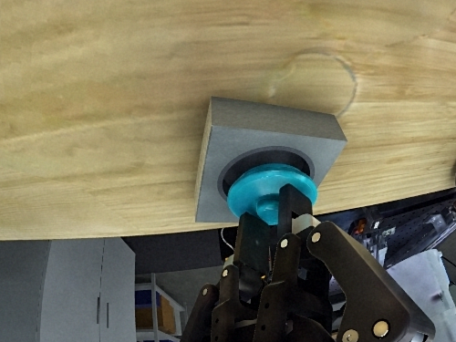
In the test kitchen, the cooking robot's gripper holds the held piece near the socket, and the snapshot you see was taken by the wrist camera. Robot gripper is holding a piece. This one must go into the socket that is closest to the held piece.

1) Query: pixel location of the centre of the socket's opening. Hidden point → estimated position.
(266, 182)
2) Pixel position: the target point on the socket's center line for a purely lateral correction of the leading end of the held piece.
(267, 186)
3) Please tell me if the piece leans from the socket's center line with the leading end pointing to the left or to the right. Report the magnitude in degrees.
5° right
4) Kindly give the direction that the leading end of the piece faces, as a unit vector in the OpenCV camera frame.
[-0.16, -0.71, 0.69]
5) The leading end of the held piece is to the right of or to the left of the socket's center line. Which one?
Right
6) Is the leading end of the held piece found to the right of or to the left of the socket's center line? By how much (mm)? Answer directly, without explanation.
1.8 mm right
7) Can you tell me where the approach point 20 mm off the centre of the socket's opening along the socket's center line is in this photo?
(272, 208)
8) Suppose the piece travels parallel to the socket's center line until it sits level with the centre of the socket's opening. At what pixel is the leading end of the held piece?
(270, 184)
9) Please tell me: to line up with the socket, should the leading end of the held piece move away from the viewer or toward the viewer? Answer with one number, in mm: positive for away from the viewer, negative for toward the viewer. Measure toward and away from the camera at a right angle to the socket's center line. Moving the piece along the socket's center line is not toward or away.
-3.3
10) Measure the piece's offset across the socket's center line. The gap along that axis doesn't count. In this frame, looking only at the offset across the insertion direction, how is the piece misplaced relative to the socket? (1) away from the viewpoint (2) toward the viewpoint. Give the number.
1
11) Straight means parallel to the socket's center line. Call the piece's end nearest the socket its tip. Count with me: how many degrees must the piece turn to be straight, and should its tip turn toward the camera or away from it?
3 degrees, toward the camera.
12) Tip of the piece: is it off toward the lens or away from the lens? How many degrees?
Away from the lens, 3°
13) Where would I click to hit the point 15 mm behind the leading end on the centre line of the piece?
(273, 207)
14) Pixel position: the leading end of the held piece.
(271, 188)
